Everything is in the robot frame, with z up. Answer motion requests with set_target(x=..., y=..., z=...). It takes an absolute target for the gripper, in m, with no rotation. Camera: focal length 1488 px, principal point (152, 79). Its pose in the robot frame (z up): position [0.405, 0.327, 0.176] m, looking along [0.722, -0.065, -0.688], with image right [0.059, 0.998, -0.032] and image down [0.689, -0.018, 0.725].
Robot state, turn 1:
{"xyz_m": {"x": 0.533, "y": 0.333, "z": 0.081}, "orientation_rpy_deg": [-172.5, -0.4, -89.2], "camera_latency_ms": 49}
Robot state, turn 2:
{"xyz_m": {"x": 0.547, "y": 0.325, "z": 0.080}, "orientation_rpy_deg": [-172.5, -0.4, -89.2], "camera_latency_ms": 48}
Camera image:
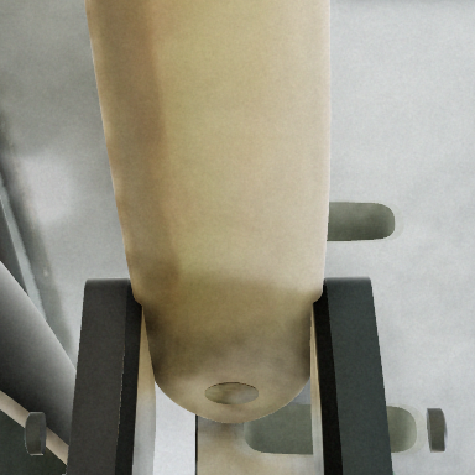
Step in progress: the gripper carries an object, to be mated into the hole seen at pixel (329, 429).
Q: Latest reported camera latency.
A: 48 ms
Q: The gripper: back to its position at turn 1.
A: set_target(x=0.533, y=0.333, z=0.081)
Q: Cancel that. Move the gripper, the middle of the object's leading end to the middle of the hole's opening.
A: set_target(x=0.550, y=0.337, z=0.082)
